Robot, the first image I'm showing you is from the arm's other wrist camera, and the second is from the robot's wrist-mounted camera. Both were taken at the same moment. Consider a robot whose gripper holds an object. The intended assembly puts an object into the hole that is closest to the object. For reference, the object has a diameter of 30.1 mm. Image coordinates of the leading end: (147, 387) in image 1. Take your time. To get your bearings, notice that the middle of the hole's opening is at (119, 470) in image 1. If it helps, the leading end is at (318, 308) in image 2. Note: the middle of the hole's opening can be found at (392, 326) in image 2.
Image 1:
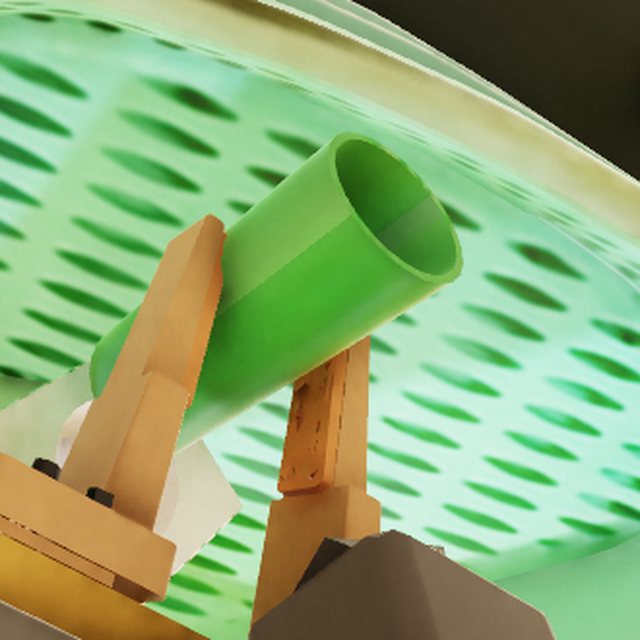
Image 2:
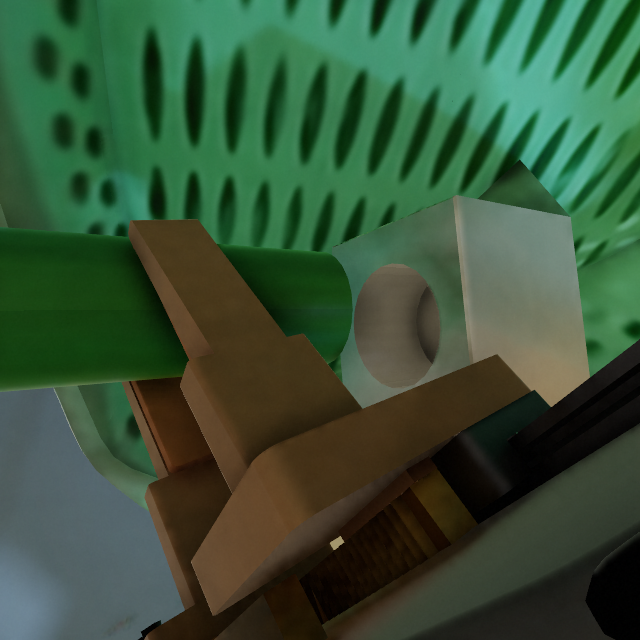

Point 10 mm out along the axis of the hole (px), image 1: (143, 455)
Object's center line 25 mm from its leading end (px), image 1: (214, 338)
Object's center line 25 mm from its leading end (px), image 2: (230, 308)
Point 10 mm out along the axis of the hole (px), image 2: (362, 327)
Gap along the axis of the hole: 15.2 mm
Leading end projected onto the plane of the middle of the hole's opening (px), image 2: (362, 307)
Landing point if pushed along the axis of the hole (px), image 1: (111, 412)
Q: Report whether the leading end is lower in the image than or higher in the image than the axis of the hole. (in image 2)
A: Higher
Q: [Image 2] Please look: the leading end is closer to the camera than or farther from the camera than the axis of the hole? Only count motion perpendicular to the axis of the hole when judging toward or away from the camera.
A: Farther
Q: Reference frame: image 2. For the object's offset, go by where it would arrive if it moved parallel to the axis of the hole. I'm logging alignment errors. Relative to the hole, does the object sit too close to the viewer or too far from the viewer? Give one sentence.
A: It sits too far from the viewer.
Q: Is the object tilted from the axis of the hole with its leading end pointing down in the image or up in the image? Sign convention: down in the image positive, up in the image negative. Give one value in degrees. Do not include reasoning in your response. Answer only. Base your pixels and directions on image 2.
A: +1
